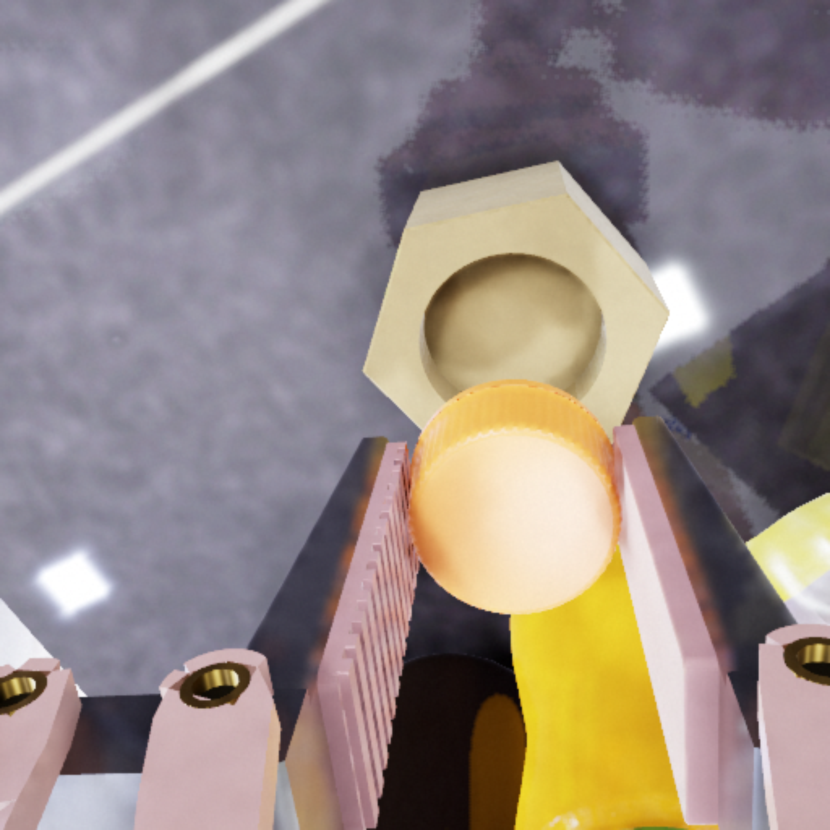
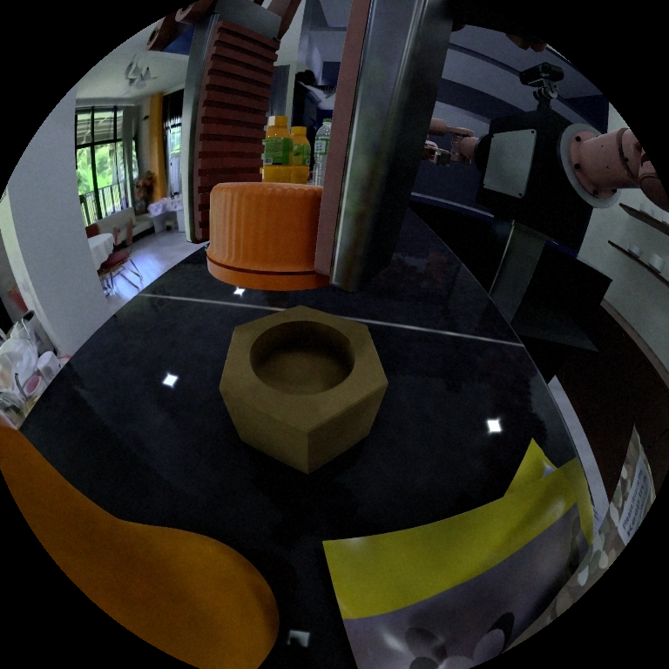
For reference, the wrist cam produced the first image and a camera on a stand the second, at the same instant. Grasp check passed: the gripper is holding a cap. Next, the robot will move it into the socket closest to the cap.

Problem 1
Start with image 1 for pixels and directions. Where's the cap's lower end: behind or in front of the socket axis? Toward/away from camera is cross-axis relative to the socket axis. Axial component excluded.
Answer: Behind
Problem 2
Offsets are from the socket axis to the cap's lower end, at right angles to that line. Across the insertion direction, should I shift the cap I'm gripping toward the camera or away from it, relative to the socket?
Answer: I should shift it toward the camera.
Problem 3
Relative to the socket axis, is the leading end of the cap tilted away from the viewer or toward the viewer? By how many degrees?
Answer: 5° away
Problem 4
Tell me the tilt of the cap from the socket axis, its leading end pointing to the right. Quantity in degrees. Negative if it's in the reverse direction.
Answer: 0
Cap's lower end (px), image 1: (512, 475)
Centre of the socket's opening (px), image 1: (511, 344)
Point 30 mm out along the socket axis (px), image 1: (512, 411)
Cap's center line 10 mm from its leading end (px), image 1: (513, 503)
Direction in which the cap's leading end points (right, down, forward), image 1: [0.10, -0.34, 0.94]
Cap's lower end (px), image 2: (278, 260)
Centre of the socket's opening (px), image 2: (302, 351)
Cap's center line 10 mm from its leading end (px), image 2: (281, 217)
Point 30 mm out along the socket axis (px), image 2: (303, 266)
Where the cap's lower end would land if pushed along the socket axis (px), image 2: (284, 367)
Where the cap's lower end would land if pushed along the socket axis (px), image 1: (512, 388)
